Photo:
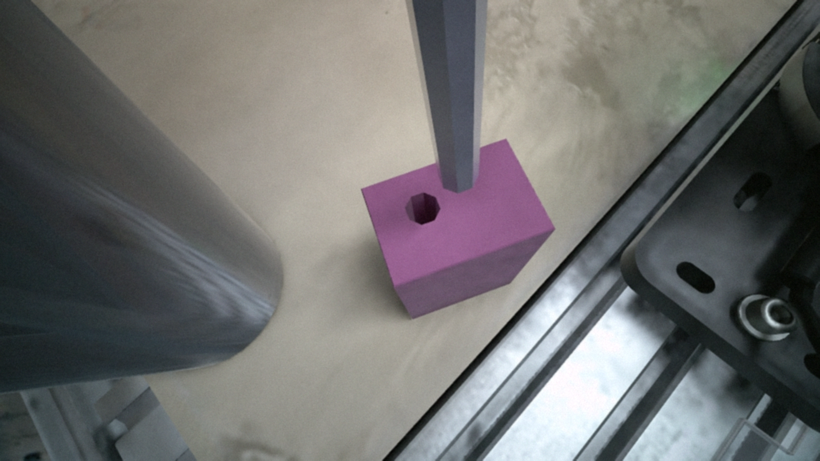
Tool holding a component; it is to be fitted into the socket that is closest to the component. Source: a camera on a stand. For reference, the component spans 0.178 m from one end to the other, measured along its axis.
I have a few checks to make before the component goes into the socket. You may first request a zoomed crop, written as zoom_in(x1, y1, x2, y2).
zoom_in(320, 50, 550, 280)
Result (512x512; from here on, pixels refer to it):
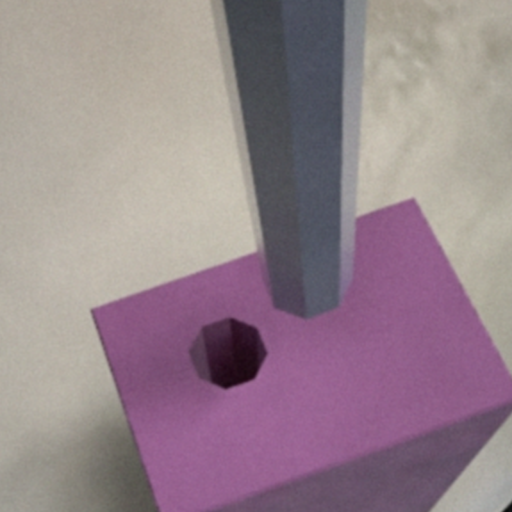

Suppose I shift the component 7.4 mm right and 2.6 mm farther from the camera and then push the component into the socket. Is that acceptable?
Not yet. That move goes the wrong way. Tilt the component's tail end 4° right and 3° farther from the camera, pivoting on its bottom. Shift the component 7.4 mm left and 2.6 mm farther from the camera. Then push it straight in.

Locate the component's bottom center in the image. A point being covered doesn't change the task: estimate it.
(307, 282)

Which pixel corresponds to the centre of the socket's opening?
(227, 352)

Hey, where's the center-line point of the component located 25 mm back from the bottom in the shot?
(292, 69)

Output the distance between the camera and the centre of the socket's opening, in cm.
8.5 cm

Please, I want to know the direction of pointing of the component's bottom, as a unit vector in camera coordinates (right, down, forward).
[0.16, 0.30, 0.94]

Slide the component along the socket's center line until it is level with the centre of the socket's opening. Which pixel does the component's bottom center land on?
(299, 373)
